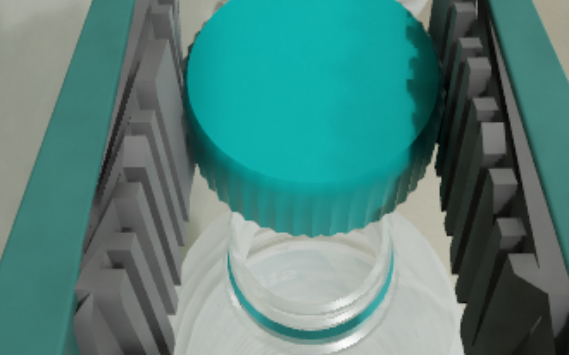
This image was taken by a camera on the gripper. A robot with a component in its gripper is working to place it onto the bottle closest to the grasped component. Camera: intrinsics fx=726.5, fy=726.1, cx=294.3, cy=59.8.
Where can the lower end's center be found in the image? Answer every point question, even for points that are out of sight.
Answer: (312, 120)
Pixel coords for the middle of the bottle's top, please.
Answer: (309, 228)
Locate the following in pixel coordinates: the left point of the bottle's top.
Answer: (225, 229)
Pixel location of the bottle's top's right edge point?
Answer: (394, 228)
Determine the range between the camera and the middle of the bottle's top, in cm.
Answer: 12.4 cm
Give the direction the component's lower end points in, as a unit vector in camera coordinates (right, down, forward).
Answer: [0.02, 0.57, 0.82]
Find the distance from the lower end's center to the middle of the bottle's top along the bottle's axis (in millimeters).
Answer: 33.3
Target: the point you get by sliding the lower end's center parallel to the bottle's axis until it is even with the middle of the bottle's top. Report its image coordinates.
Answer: (312, 218)
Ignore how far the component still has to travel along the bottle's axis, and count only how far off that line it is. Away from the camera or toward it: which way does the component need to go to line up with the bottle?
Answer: toward
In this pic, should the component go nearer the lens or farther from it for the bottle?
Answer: Nearer
